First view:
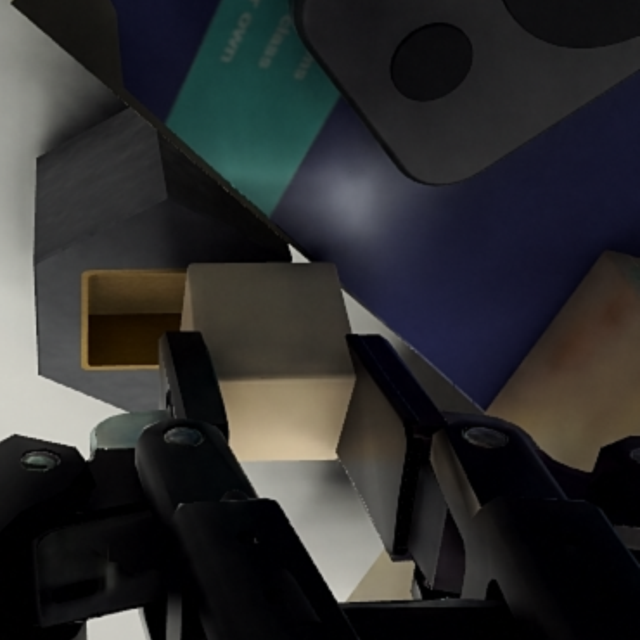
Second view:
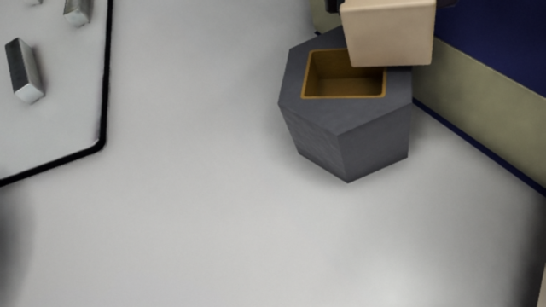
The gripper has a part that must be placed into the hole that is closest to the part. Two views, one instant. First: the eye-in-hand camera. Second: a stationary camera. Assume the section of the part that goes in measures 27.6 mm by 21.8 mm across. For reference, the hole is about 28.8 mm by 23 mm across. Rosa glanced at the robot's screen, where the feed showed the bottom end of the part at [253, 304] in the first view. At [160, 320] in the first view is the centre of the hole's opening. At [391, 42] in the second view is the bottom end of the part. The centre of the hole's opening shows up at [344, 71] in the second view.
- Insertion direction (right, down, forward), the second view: [0.26, 0.49, 0.83]
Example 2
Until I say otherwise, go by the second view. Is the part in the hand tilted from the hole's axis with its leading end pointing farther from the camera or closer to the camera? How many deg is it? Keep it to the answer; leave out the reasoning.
Farther, 6°
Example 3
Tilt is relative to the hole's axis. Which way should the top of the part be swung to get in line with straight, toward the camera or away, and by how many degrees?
Away from the camera, 6°
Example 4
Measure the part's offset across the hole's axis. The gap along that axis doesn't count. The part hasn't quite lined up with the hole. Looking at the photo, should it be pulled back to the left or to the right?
It should be pulled back to the left.
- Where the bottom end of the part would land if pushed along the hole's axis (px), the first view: [248, 286]
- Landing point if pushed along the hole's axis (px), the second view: [391, 53]
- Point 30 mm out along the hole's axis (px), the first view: [173, 426]
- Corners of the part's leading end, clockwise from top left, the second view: [356, 21], [431, 16], [431, 65], [351, 68]
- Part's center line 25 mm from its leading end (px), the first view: [274, 404]
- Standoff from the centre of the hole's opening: 6 mm
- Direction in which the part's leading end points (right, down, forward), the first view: [-0.03, -0.72, 0.70]
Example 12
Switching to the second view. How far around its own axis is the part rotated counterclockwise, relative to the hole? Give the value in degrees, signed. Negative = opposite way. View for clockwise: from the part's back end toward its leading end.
0
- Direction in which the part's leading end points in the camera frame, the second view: [0.28, 0.40, 0.87]
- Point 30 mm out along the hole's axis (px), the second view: [334, 8]
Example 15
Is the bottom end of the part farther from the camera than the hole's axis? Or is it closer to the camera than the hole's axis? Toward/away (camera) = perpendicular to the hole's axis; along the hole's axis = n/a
Farther
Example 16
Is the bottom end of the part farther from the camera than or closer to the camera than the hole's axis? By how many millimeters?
Farther, 6 mm
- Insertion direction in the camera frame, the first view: [-0.02, -0.64, 0.76]
